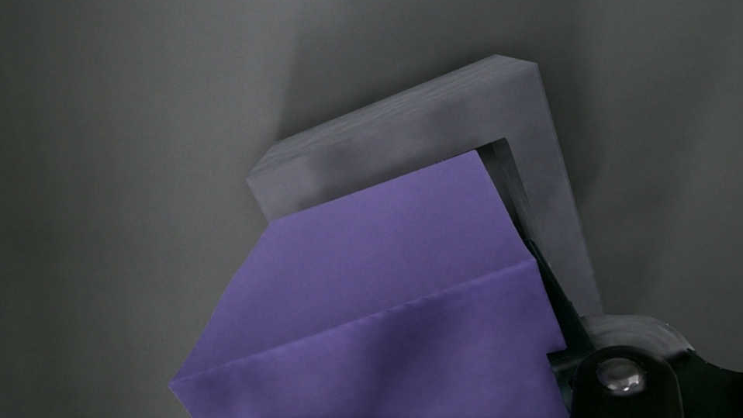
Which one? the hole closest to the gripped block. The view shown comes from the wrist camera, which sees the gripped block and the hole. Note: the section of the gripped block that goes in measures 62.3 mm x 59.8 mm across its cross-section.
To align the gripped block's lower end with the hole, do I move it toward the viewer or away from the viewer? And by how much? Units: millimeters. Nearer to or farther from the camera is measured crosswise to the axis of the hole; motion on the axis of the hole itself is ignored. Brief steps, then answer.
Leading end at [407, 276], hole at [444, 252]
Gap along the axis ≈ 22.4 mm
Pushed straight in, it lands at [402, 242]
Its miss has a component of 18.6 px toward the viewer
Scale that way ≈ 2.71 px/mm
Offset = 18.6 / 2.71 = 6.9 mm
So: 6.9 mm away

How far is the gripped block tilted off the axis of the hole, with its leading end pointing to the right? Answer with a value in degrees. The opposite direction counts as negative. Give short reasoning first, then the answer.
Leading end at [407, 276]
30 mm back along its center line: [406, 342]
If it were straight, that would be at [417, 341]
The difference has a component of 11.0 px to the left
At about 4.38 px/mm, that's 11.0 / 4.38 = 2.5 mm
Its rear end leans asin(2.5 / 30) = 5° that way, so its leading end points to the right
So: 5

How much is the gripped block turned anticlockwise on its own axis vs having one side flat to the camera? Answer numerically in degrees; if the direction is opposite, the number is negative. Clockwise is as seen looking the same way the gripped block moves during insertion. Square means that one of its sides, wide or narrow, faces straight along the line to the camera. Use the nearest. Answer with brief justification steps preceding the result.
Across its leading end, its midline runs from [311, 305] to [511, 243]
Square to the camera, that would run from [303, 273] to [515, 279]
So it's rolled about 21° anticlockwise
So: 21
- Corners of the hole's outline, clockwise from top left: [321, 206], [511, 134], [560, 295], [389, 353]
